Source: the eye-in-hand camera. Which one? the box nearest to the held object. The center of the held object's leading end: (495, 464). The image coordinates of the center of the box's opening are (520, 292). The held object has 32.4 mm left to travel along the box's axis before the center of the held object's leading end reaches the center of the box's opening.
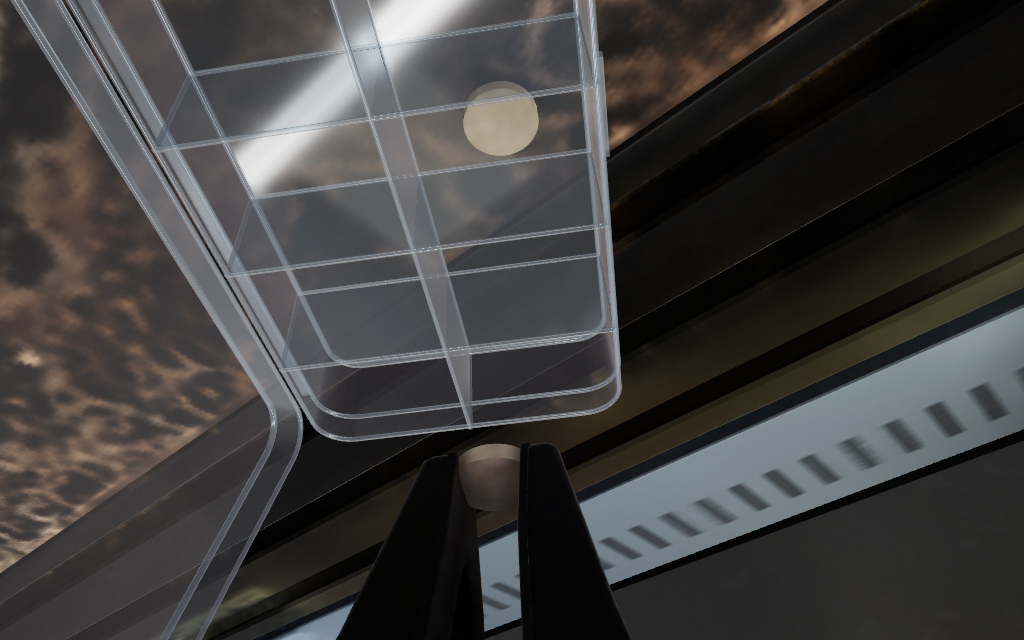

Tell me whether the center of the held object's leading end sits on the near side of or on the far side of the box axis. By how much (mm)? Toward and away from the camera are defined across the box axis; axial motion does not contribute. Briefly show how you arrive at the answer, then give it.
Leading end at (495, 464), box at (520, 292)
Gap along the axis ≈ 32.4 mm
Pushed straight in, it lands at (490, 299)
Its miss has a component of 4.9 px to the far side
Scale that way ≈ 4.1 px/mm
Offset = 4.9 / 4.1 = 1.2 mm
Answer: far side, 1.2 mm

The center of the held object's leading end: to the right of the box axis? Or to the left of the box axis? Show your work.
Leading end at (495, 464), box at (520, 292)
Gap along the axis ≈ 32.4 mm
Pushed straight in, it lands at (490, 299)
Its miss has a component of 30.2 px left
Scale that way ≈ 5.92 px/mm
Offset = 30.2 / 5.92 = 5.1 mm
Answer: left

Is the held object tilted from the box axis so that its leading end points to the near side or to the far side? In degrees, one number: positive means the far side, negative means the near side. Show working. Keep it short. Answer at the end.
Leading end at (495, 464)
10 mm back along its center line: (496, 523)
If it were straight, that would be at (497, 528)
The difference has a component of 4.2 px to the near side
At about 3.59 px/mm, that's 4.2 / 3.59 = 1.2 mm
Its rear end leans asin(1.2 / 10) = 7° that way, so its leading end points to the far side
Answer: +7
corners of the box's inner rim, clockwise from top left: (416, 253), (604, 227), (612, 328), (447, 349)
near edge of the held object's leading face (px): (493, 436)
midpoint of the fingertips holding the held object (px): (497, 471)
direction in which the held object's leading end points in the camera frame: [-0.03, -0.66, 0.75]
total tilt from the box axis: 7°
